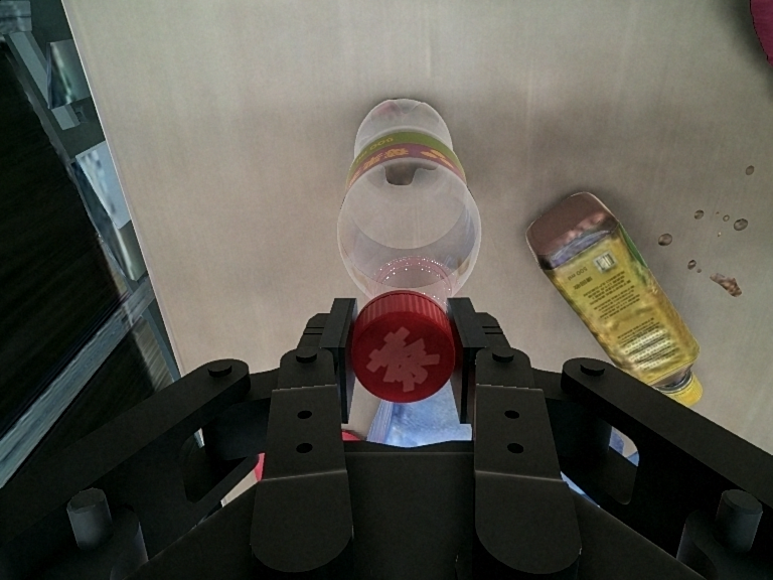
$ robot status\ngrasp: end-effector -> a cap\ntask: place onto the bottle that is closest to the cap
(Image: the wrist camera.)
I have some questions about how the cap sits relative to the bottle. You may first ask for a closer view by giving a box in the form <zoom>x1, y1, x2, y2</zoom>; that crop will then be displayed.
<zoom>320, 270, 490, 440</zoom>
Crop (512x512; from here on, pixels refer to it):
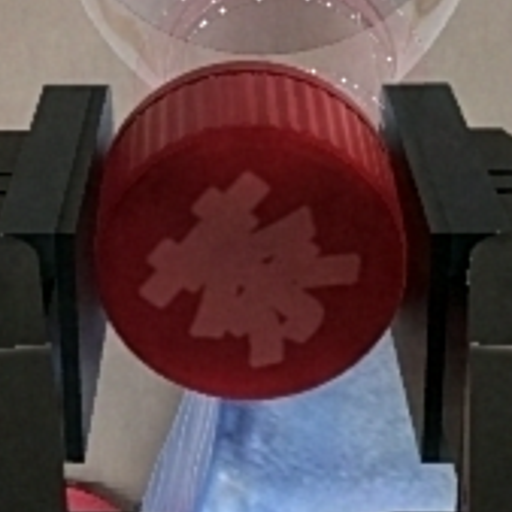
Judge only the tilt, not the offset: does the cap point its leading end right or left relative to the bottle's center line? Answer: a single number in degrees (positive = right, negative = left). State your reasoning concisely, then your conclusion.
Leading end at [246, 194]
10 mm back along its center line: [248, 242]
If it were straight, that would be at [248, 257]
The difference has a component of 1.2 px right
At about 10.59 px/mm, that's 1.2 / 10.59 = 0.1 mm
Its tail end leans asin(0.1 / 10) = 1° that way, so its leading end points left
Final answer: -1
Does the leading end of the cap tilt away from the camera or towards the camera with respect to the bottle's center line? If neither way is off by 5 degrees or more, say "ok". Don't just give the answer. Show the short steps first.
Leading end at [246, 194]
10 mm back along its center line: [248, 242]
If it were straight, that would be at [248, 257]
The difference has a component of 13.5 px towards the camera
At about 8.39 px/mm, that's 13.5 / 8.39 = 1.6 mm
Its tail end leans asin(1.6 / 10) = 9° that way, so its leading end points away from the camera
Final answer: away
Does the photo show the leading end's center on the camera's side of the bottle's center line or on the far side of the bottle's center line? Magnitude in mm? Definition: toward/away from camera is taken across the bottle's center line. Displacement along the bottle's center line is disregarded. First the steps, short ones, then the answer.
Leading end at [246, 194], bottle at [286, 169]
Gap along the axis ≈ 4.6 mm
Pushed straight on, it lands at [246, 168]
Its miss has a component of 2.4 px towards the camera
Scale that way ≈ 7.96 px/mm
Offset = 2.4 / 7.96 = 0.3 mm
Final answer: camera's side, 0.3 mm
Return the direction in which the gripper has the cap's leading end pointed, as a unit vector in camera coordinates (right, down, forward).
[0.01, -0.37, 0.93]
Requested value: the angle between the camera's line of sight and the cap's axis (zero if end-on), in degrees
27 degrees
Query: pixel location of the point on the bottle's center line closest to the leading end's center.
[287, 195]
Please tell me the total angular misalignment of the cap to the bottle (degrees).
9 degrees
